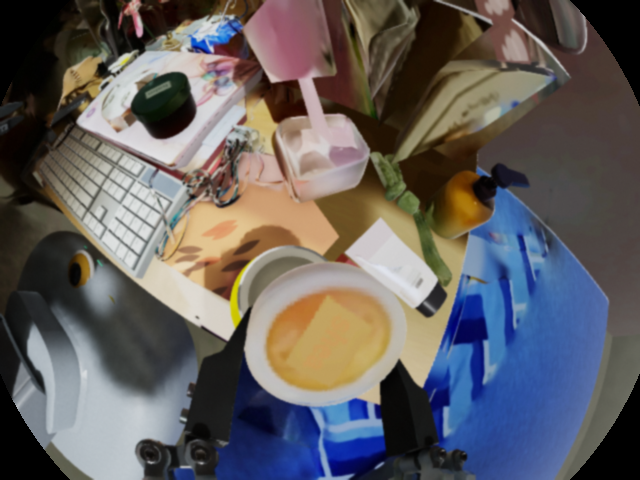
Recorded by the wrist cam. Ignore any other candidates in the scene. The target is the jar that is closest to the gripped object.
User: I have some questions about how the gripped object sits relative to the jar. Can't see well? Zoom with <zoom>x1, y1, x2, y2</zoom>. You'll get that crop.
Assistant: <zoom>200, 190, 480, 470</zoom>
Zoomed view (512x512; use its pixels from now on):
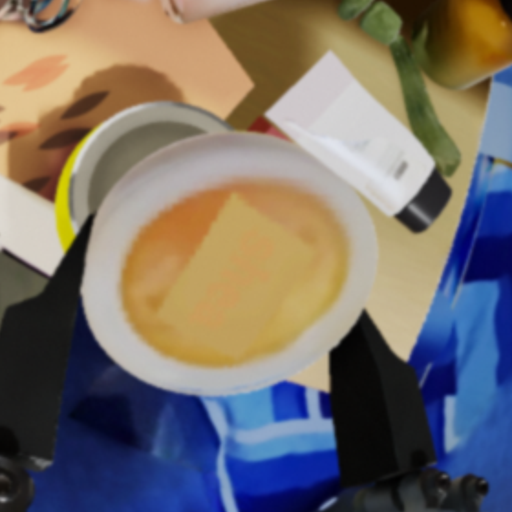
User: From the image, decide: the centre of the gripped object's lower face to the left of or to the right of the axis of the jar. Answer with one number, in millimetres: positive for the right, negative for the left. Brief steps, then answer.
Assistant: Leading end at [226, 262], jar at [165, 198]
Gap along the axis ≈ 24.8 mm
Pushed straight on, it lands at [217, 253]
Its miss has a component of 52.0 px to the right
Scale that way ≈ 3.27 px/mm
Offset = 52.0 / 3.27 = 15.9 mm
=> +15.9
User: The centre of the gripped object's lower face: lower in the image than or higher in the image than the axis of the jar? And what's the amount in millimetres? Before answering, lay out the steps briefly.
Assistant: Leading end at [226, 262], jar at [165, 198]
Gap along the axis ≈ 24.8 mm
Pushed straight on, it lands at [217, 253]
Its miss has a component of 54.5 px toward the bottom of the picture
Scale that way ≈ 3.22 px/mm
Offset = 54.5 / 3.22 = 16.9 mm
=> 16.9 mm lower
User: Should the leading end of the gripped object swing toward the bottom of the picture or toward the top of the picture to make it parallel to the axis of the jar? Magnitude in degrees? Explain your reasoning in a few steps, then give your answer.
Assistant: Leading end at [226, 262]
10 mm back along its center line: [234, 284]
If it were straight, that would be at [231, 266]
The difference has a component of 18.0 px toward the bottom of the picture
At about 4.18 px/mm, that's 18.0 / 4.18 = 4.3 mm
Its rear end leans asin(4.3 / 10) = 25° that way, so its leading end points toward the top of the picture
=> 25° down
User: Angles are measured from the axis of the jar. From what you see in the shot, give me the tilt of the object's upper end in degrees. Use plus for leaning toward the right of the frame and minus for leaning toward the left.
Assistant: 6°
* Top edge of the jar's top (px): [168, 100]
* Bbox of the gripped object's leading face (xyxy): [87, 131, 351, 358]
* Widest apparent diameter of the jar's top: 199 px
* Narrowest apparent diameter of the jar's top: 193 px
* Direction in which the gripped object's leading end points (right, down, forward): [-0.18, -0.17, 0.97]
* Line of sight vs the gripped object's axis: 34°
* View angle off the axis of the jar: 2°
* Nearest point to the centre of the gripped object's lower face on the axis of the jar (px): [163, 195]
